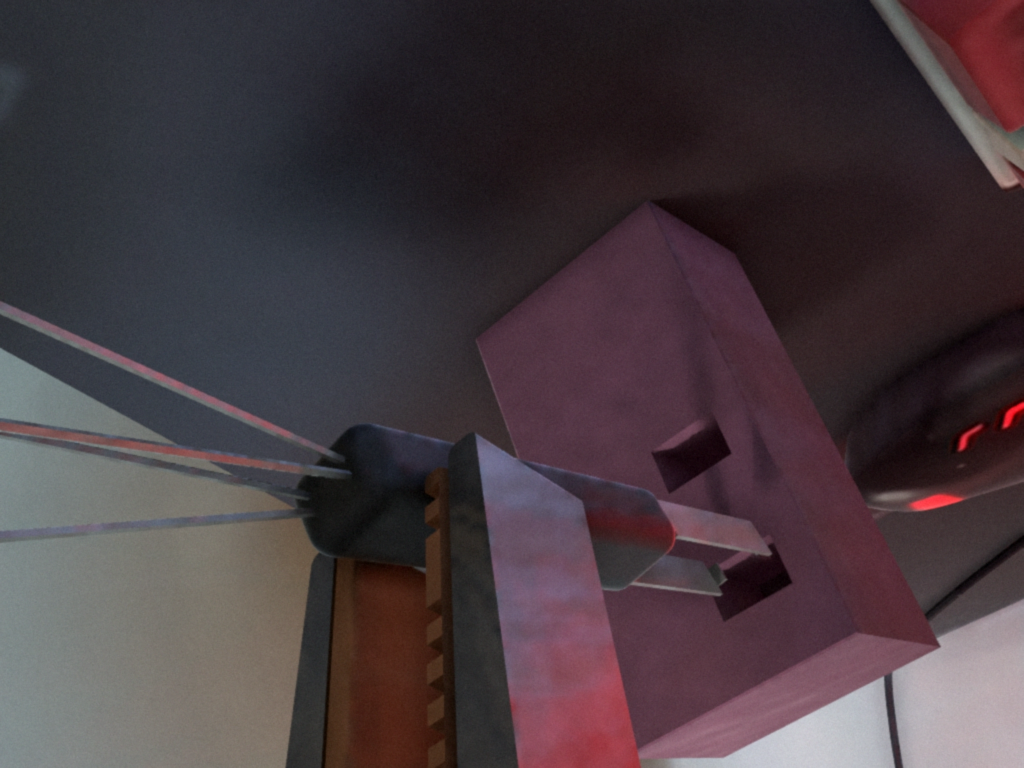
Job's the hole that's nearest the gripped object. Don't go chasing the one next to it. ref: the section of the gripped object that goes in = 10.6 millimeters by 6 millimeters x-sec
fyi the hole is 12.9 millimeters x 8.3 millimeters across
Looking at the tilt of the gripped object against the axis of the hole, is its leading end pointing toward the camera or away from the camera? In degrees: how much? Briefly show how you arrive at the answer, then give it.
If it were straight, the gripped object would be seen about 30° from end-on
It's seen about 29° from end-on
Its back end leans 30 - 29 = 1° toward the camera, so its leading end points away from the camera
Answer: Away, 1°

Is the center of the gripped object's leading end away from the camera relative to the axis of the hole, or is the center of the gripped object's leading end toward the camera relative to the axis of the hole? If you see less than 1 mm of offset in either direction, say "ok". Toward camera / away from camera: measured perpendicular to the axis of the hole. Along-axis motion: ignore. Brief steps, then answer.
Leading end at [736, 559], hole at [746, 578]
Gap along the axis ≈ 4.3 mm
Pushed straight in, it lands at [751, 562]
Its miss has a component of 1.1 px toward the camera
Scale that way ≈ 5.86 px/mm
Offset = 1.1 / 5.86 = 0.2 mm
Answer: ok

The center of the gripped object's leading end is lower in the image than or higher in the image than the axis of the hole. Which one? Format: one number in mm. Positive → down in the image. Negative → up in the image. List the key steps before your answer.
Leading end at [736, 559], hole at [746, 578]
Gap along the axis ≈ 4.3 mm
Pushed straight in, it lands at [751, 562]
Its miss has a component of 16.6 px up in the image
Scale that way ≈ 6.59 px/mm
Offset = 16.6 / 6.59 = 2.5 mm
Answer: -2.5

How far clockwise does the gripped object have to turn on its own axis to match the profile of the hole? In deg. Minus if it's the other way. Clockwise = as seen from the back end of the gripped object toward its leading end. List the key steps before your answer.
Across its leading end, its midline runs from [711, 580] to [762, 537]
Matched to the hole, that would run from [709, 575] to [765, 541]
So it's rolled about 8° counterclockwise
Answer: 8

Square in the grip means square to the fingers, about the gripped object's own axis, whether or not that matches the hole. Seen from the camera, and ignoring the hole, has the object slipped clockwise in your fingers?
No

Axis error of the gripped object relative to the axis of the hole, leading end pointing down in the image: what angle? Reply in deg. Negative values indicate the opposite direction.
-2

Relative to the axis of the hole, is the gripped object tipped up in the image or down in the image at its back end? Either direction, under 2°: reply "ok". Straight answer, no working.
ok

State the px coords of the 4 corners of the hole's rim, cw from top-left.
[703, 574], [769, 533], [792, 582], [723, 622]

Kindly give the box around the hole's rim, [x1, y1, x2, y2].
[703, 533, 792, 622]

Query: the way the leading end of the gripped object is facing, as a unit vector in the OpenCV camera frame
[0.63, 0.20, 0.75]

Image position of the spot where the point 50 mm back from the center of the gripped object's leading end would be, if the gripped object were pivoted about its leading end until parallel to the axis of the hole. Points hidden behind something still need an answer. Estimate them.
[527, 509]

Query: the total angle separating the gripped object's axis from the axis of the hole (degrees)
2°

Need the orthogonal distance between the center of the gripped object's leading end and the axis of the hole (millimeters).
2.5 mm
